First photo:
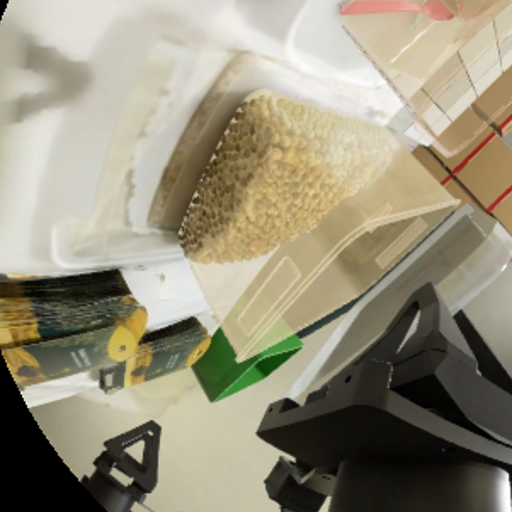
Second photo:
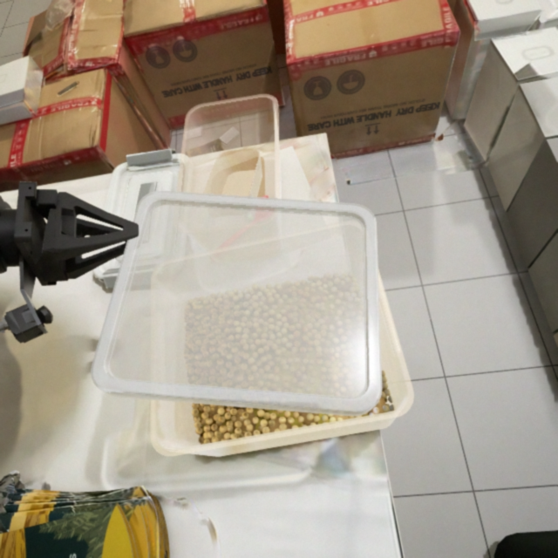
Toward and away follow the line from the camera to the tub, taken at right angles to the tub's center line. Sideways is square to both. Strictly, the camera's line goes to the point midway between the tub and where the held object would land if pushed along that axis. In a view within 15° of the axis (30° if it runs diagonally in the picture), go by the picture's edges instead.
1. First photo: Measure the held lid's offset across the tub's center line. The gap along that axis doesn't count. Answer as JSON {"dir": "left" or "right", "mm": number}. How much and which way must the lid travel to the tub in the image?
{"dir": "left", "mm": 18}
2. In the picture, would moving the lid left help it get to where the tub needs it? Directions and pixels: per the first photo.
Yes
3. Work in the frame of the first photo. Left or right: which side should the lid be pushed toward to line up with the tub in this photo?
left
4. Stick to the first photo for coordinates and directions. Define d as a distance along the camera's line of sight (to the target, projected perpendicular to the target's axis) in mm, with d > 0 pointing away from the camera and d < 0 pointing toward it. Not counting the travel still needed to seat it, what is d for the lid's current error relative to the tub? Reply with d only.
-24
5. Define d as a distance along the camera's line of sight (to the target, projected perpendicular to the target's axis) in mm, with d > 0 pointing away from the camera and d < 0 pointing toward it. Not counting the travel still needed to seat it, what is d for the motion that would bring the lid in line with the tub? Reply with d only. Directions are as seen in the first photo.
24
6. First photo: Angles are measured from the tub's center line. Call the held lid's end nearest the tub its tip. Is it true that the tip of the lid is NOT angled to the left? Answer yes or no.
no
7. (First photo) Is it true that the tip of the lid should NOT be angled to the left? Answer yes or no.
yes
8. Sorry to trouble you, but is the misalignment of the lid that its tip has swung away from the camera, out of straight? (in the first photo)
No
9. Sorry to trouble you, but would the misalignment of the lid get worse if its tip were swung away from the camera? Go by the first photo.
No
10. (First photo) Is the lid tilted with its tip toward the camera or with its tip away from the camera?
It's tilted 9° with its tip toward the camera.
